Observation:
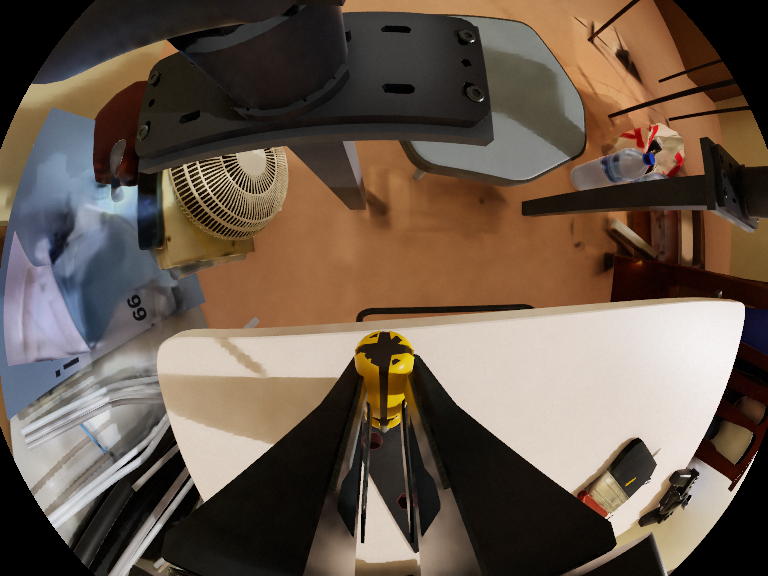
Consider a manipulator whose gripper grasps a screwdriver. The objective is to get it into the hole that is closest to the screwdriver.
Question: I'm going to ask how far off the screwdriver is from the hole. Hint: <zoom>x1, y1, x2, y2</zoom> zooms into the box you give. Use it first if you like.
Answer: <zoom>330, 380, 430, 480</zoom>
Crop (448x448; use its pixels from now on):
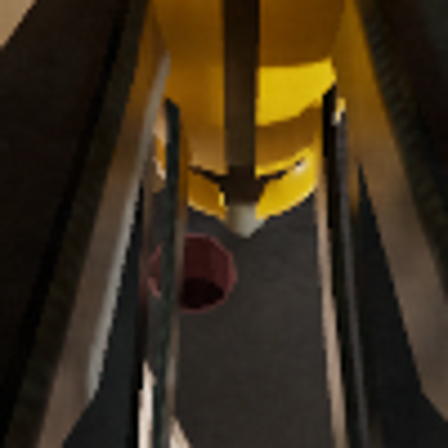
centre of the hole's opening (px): [192, 272]
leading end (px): [242, 222]
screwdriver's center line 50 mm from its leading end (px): [239, 19]
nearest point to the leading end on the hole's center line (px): [191, 268]
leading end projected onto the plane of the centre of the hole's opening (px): [242, 227]
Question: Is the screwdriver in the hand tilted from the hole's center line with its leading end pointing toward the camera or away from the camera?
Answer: away
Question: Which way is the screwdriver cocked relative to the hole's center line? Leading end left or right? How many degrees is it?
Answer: right, 1°
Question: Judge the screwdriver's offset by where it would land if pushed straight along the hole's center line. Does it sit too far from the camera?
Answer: Yes.
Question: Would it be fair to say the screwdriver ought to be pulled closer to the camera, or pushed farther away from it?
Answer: pulled
